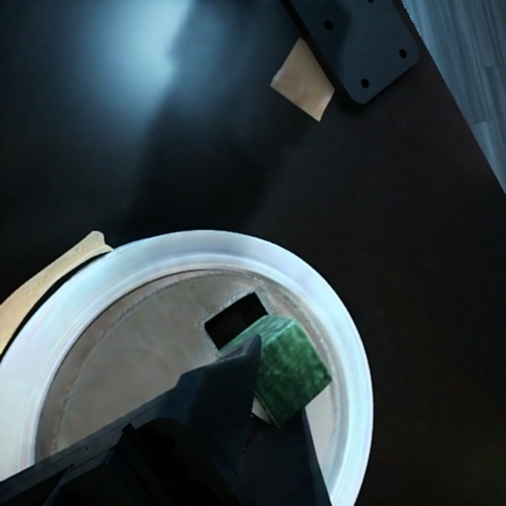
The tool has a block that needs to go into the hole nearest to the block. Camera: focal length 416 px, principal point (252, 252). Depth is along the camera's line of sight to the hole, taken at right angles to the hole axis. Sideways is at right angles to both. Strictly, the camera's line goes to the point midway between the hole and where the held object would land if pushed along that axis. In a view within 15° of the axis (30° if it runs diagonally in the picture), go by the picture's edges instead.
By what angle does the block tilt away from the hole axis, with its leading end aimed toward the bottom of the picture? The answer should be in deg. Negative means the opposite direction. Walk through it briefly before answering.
Leading end at (257, 361)
20 mm back along its center line: (277, 369)
If it were straight, that would be at (277, 370)
The difference has a component of 0.8 px toward the top of the picture
At about 2.63 px/mm, that's 0.8 / 2.63 = 0.3 mm
Its tail end leans asin(0.3 / 20) = 1° that way, so its leading end points toward the bottom of the picture
=> 1
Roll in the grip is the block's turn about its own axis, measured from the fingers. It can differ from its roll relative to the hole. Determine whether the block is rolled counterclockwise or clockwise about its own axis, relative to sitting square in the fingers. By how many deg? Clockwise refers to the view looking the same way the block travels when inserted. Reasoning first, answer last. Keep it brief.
Across its leading end, its midline runs from (230, 383) to (282, 340)
Square in the fingers, that would run from (230, 383) to (282, 340)
So it's rolled about 0°
=> 0°
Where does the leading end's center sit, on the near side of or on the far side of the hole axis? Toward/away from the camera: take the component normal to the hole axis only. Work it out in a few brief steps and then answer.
Leading end at (257, 361), hole at (249, 335)
Gap along the axis ≈ 22.0 mm
Pushed straight in, it lands at (239, 353)
Its miss has a component of 4.1 px to the near side
Scale that way ≈ 1.89 px/mm
Offset = 4.1 / 1.89 = 2.2 mm
=> Near side
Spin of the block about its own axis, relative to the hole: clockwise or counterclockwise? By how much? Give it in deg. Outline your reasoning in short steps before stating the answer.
Across its leading end, its midline runs from (230, 383) to (282, 340)
Matched to the hole, that would run from (230, 382) to (282, 341)
So it's rolled about 1° counterclockwise
=> 1° counterclockwise
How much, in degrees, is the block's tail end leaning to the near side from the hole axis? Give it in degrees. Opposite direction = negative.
1
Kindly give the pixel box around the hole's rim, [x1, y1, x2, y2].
[201, 284, 294, 387]
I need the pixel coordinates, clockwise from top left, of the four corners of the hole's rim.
(201, 324), (258, 284), (294, 344), (241, 387)
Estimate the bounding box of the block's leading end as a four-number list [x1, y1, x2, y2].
[212, 313, 299, 411]
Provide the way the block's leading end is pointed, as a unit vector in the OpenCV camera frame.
[-0.38, 0.09, 0.92]
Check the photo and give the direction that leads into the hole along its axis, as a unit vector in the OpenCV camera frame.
[-0.39, 0.07, 0.92]
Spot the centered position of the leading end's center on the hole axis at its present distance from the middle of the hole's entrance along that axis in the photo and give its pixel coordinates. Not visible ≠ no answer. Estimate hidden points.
(269, 340)
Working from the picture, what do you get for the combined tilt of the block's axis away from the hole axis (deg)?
1
